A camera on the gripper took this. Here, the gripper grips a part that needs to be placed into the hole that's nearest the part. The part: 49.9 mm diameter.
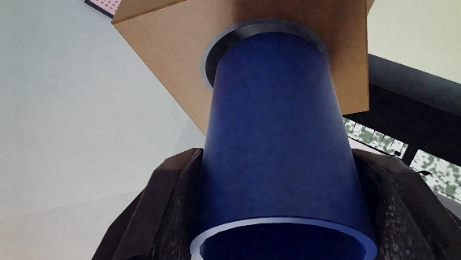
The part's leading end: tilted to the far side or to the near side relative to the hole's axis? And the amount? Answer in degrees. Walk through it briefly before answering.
Leading end at (271, 81)
50 mm back along its center line: (276, 179)
If it were straight, that would be at (275, 188)
The difference has a component of 7.4 px to the near side
At about 1.21 px/mm, that's 7.4 / 1.21 = 6.1 mm
Its rear end leans asin(6.1 / 50) = 7° that way, so its leading end points to the far side
Answer: 7° to the far side
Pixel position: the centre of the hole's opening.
(264, 72)
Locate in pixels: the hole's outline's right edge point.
(324, 70)
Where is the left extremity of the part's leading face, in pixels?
(216, 83)
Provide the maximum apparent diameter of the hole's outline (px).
119
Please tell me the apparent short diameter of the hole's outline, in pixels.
85
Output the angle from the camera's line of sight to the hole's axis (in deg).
45
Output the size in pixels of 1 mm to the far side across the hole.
1.6
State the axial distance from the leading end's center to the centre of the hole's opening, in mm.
5.1
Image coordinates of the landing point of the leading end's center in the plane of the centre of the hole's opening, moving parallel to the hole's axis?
(271, 73)
